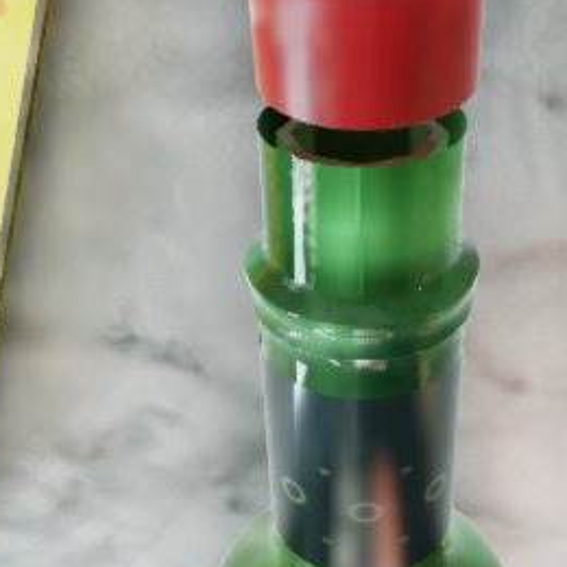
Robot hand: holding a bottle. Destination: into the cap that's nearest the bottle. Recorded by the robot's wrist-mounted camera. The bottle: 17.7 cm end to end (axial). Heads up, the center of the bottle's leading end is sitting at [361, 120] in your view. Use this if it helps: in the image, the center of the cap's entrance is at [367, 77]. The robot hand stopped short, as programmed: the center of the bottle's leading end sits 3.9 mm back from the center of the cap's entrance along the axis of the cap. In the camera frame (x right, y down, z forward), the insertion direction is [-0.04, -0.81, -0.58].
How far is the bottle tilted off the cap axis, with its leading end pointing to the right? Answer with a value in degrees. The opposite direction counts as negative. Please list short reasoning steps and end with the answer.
Leading end at [361, 120]
50 mm back along its center line: [362, 460]
If it were straight, that would be at [365, 440]
The difference has a component of 3.7 px to the left
At about 7.28 px/mm, that's 3.7 / 7.28 = 0.5 mm
Its rear end leans asin(0.5 / 50) = 1° that way, so its leading end points to the right
=> 1
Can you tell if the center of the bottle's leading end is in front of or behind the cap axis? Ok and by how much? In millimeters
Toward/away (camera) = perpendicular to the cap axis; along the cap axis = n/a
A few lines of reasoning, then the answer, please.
Leading end at [361, 120], cap at [367, 77]
Gap along the axis ≈ 3.9 mm
Pushed straight in, it lands at [361, 86]
Its miss has a component of 8.8 px toward the viewer
Scale that way ≈ 4.17 px/mm
Offset = 8.8 / 4.17 = 2.1 mm
=> in front, 2.1 mm
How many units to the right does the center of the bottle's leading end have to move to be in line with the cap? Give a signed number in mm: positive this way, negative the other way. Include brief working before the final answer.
Leading end at [361, 120], cap at [367, 77]
Gap along the axis ≈ 3.9 mm
Pushed straight in, it lands at [361, 86]
Its miss has a component of 5.8 px to the left
Scale that way ≈ 9.57 px/mm
Offset = 5.8 / 9.57 = 0.6 mm
=> 0.6
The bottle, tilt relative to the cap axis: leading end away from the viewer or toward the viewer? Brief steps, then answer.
Leading end at [361, 120]
50 mm back along its center line: [362, 460]
If it were straight, that would be at [365, 440]
The difference has a component of 20.8 px toward the viewer
At about 5.65 px/mm, that's 20.8 / 5.65 = 3.7 mm
Its rear end leans asin(3.7 / 50) = 4° that way, so its leading end points away from the viewer
=> away
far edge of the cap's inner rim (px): [366, 35]
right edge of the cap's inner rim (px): [475, 75]
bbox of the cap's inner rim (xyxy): [260, 35, 475, 128]
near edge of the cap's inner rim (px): [367, 128]
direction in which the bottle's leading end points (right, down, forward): [-0.02, -0.85, -0.52]
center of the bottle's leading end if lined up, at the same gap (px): [367, 110]
